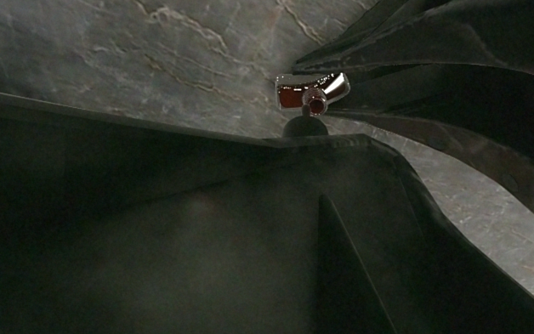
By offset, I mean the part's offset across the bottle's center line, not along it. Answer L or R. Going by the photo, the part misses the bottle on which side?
L
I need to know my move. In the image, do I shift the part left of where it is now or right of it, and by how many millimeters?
Right of it, 4.5 mm
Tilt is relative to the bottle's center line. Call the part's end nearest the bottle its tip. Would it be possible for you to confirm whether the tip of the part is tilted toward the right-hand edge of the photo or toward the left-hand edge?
It is tilted toward the right-hand edge.
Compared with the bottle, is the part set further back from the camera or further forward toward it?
Further forward
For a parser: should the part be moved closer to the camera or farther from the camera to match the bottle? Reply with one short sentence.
It should be moved farther from the camera.
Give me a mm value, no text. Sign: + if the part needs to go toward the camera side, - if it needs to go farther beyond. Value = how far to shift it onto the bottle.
-10.6
